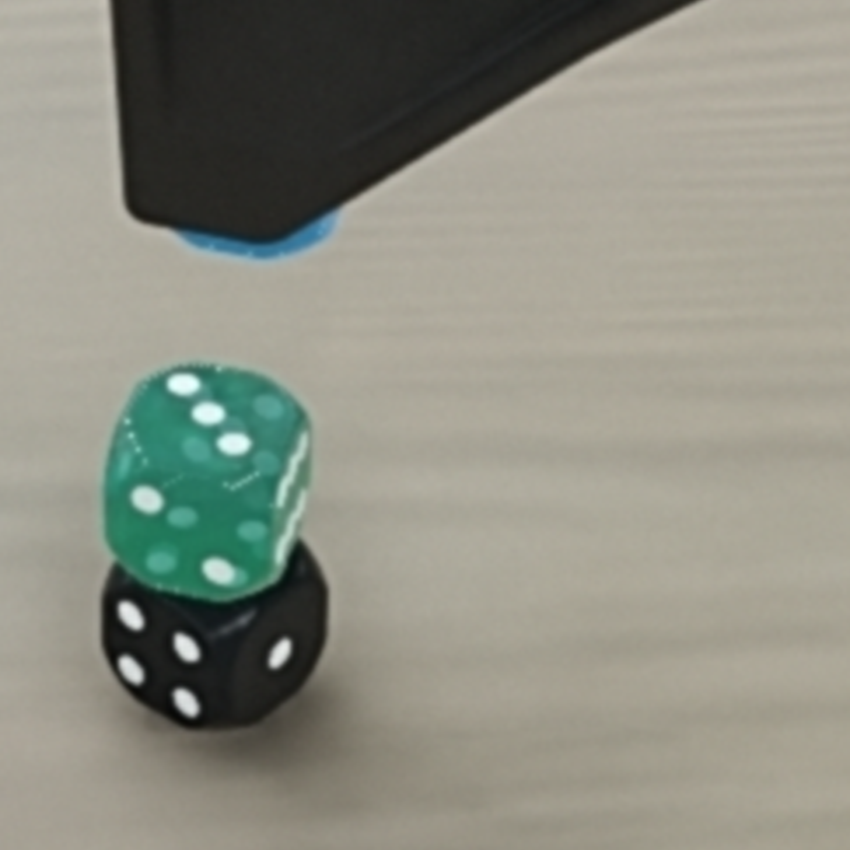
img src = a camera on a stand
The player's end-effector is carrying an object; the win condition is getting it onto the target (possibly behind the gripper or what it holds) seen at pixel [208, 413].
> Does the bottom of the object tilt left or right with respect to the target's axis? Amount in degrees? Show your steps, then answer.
Bottom at [253, 207]
10 mm back along its center line: [253, 102]
If it were straight, that would be at [254, 102]
The difference has a component of 1.7 px left
At about 13.22 px/mm, that's 1.7 / 13.22 = 0.1 mm
Its back end leans asin(0.1 / 10) = 1° that way, so its bottom points right
So: 1 deg right
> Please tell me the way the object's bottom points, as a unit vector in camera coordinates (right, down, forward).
[-0.05, 0.74, 0.67]
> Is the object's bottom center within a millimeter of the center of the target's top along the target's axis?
No
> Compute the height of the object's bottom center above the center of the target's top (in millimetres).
21.3
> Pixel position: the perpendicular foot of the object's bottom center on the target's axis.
[210, 200]
